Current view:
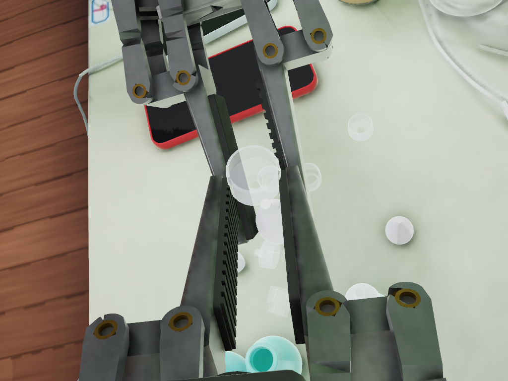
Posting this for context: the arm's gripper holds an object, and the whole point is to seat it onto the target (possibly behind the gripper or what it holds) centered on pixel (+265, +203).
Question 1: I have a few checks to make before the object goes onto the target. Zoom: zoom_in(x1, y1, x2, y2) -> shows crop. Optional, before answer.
zoom_in(210, 140, 310, 240)
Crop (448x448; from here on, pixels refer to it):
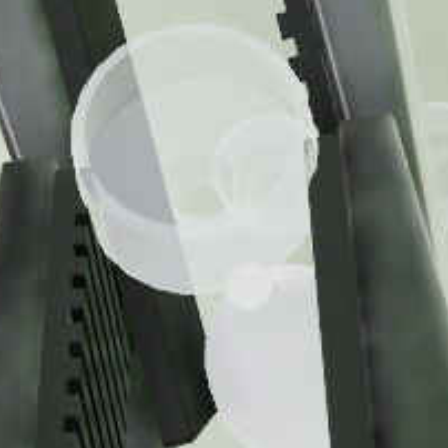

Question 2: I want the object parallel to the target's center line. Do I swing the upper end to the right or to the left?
left

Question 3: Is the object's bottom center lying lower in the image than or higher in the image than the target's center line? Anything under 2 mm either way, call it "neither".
neither

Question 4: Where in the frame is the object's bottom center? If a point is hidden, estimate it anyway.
(207, 213)

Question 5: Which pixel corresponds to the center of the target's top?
(249, 286)

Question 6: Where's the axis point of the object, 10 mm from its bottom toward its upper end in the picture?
(197, 164)

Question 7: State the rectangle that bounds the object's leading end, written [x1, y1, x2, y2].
[176, 185, 238, 242]

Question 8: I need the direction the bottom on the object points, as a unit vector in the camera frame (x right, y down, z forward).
[0.08, 0.39, 0.91]

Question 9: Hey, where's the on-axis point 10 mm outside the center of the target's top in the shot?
(221, 245)

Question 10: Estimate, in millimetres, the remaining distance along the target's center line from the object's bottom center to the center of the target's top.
17 mm

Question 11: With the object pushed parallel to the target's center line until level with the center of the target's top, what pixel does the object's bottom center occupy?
(256, 286)

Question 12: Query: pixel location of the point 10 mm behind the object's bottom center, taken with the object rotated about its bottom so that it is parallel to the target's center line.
(176, 165)

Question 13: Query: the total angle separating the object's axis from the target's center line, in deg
10
